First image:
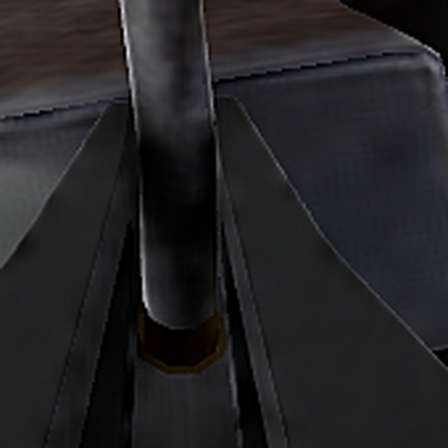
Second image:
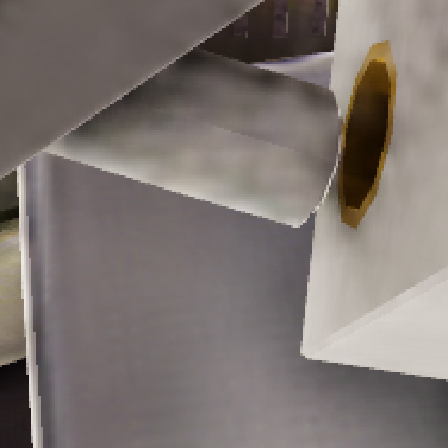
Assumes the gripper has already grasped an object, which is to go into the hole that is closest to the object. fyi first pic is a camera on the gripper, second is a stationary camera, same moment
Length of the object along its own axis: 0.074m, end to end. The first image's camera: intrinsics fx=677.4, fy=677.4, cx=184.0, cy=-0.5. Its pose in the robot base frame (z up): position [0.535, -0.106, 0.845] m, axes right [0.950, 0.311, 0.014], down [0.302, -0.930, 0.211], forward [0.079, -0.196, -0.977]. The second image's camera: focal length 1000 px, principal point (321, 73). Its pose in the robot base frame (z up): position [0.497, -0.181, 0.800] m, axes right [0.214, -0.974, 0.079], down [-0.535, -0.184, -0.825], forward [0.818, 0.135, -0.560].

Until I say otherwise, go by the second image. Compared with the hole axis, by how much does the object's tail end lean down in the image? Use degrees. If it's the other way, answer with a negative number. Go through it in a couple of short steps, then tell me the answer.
Leading end at (314, 157)
10 mm back along its center line: (195, 123)
If it were straight, that would be at (188, 133)
The difference has a component of 11.8 px up in the image
At about 13.15 px/mm, that's 11.8 / 13.15 = 0.9 mm
Its tail end leans asin(0.9 / 10) = 5° that way, so its leading end points down in the image
So: -5
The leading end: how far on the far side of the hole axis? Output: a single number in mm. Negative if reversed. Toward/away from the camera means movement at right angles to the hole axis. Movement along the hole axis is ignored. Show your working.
The second image: leading end at (314, 157), hole at (364, 132)
The first image: leading end at (180, 299), hole at (179, 332)
Let g be the gap along the axis, d the offset away from the second image's camera, and s the offset downward in the second image
s ≈ 2.7 mm
In the second image it looks 3.5 mm out along the axis: 0.97 g + 0.25 d = 3.5
In the first image it looks -0.1 mm across the axis (right is positive): 0.77 d - 0.64 s = -0.1
Solving: g = 3.1 mm, d = 2.1 mm
So: 2.1
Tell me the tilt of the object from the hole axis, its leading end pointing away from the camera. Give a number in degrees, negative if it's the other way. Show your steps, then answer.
If it were straight, the object would be seen about 78° from end-on
It's seen about 69° from end-on
Its tail end leans 78 - 69 = 9° towards the camera, so its leading end points away from the camera
So: 9
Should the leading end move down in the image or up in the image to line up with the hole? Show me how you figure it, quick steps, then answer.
Leading end at (314, 157), hole at (364, 132)
Gap along the axis ≈ 3.1 mm
Pushed straight in, it lands at (351, 165)
Its miss has a component of 34.7 px down in the image
Scale that way ≈ 12.74 px/mm
Offset = 34.7 / 12.74 = 2.7 mm
So: Up
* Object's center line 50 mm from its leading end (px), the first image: (168, 49)
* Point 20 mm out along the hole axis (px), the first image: (185, 232)
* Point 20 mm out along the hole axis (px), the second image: (105, 80)
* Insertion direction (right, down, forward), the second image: [0.96, 0.20, 0.20]
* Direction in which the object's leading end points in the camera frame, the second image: [0.89, 0.29, 0.35]
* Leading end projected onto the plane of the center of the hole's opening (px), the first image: (179, 313)
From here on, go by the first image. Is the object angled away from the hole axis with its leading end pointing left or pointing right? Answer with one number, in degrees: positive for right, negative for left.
4
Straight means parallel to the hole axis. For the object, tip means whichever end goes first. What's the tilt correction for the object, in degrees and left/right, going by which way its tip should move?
4° left
